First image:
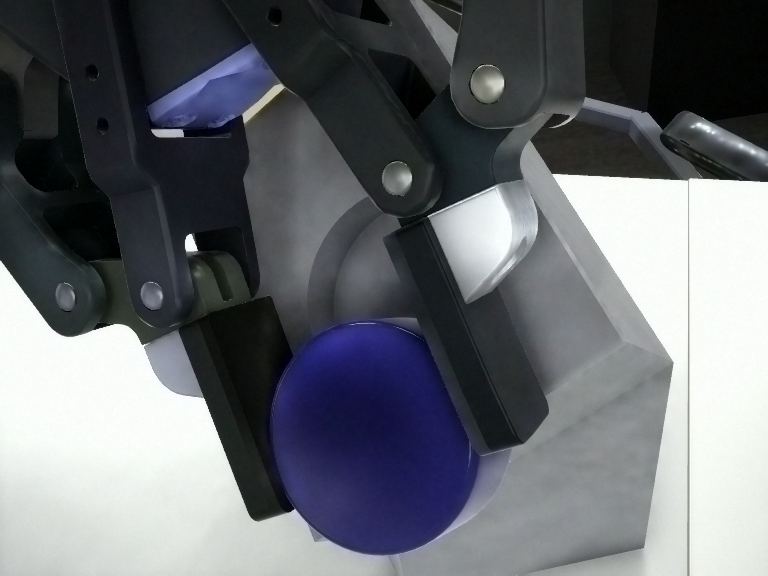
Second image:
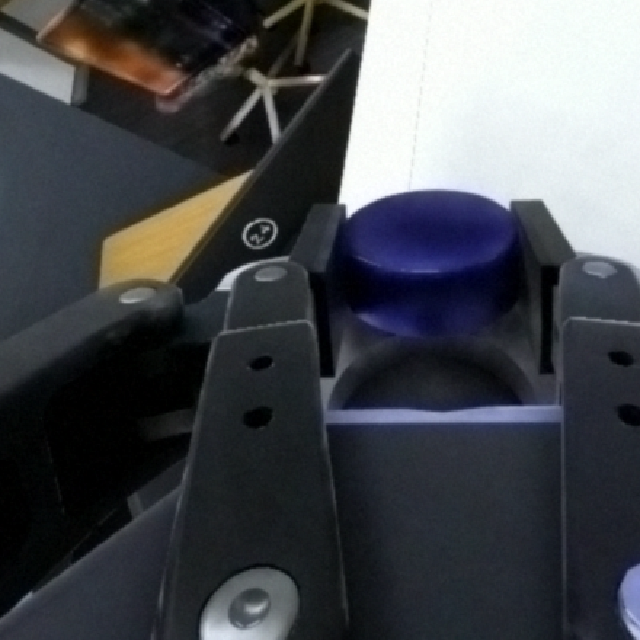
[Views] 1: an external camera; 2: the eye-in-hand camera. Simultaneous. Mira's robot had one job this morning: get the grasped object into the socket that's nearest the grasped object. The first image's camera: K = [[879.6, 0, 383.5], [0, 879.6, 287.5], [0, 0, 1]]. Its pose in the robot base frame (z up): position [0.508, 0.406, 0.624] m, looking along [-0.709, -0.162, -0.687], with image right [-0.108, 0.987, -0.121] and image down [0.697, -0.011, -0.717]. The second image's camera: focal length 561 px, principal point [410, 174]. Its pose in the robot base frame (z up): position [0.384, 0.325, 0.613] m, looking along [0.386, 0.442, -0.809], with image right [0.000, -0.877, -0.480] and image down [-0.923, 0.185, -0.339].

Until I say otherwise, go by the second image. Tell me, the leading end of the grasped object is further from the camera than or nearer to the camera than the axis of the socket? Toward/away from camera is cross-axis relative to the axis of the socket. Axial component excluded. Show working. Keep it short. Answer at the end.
The second image: leading end at [430, 283], socket at [432, 412]
The first image: leading end at [407, 426], socket at [394, 286]
Let g be the gap along the axis, d the offset away from the second image's camera, and s the offset to the right in the second image
s ≈ 0.4 mm
In the second image it looks 27.8 mm out along the axis: 0.52 g + 0.85 d = 27.8
In the first image it looks -10.9 mm out along the axis: 0.54 g - 0.5 d + 0.68 s = -10.9
Solving: g = 6.1 mm, d = 29.0 mm
Answer: further
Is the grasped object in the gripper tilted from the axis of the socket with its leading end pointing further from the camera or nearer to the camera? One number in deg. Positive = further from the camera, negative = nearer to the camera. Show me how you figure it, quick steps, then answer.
Leading end at [430, 283]
10 mm back along its center line: [430, 247]
If it were straight, that would be at [430, 252]
The difference has a component of 6.4 px further from the camera
At about 3.06 px/mm, that's 6.4 / 3.06 = 2.1 mm
Its back end leans asin(2.1 / 10) = 12° that way, so its leading end points nearer to the camera
Answer: -12
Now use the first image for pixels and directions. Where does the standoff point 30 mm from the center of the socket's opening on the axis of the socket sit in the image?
[305, 255]
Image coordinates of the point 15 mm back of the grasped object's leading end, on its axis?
[368, 440]
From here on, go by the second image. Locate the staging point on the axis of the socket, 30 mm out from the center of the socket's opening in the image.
[429, 311]
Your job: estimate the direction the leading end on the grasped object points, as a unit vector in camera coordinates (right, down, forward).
[0.04, 0.92, 0.40]
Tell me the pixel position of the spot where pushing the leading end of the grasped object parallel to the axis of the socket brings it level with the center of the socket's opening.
[431, 301]
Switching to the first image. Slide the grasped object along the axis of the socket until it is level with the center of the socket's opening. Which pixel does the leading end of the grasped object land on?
[423, 427]
